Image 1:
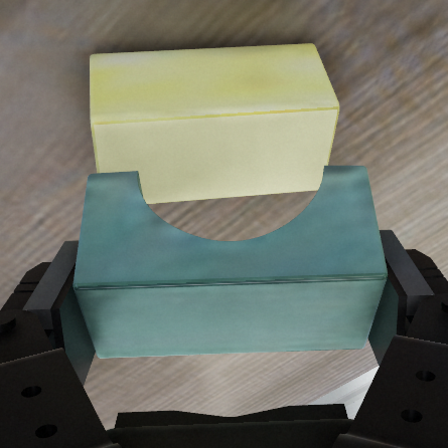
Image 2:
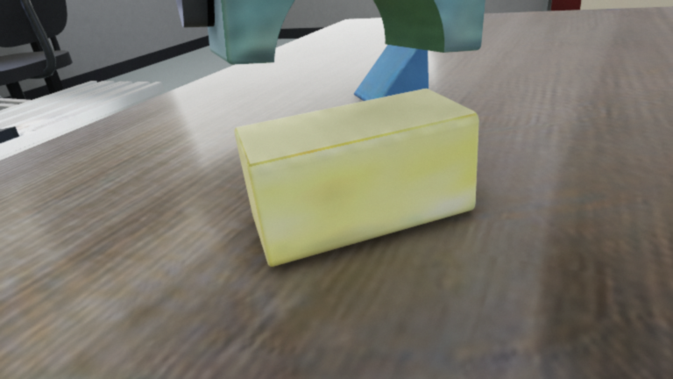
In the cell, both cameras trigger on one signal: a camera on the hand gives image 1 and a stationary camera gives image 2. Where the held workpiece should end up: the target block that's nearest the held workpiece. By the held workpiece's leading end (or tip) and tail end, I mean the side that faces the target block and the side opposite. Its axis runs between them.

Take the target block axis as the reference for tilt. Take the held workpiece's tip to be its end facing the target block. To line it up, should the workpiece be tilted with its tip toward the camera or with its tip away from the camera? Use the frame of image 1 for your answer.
Tilt it 3° with its tip away from the camera.
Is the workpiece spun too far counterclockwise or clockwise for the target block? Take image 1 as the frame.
Counterclockwise
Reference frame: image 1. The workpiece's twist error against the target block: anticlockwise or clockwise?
The twist error is anticlockwise.
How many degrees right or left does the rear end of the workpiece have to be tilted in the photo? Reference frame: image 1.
7° right.
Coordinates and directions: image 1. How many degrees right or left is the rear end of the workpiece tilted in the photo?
7° left.
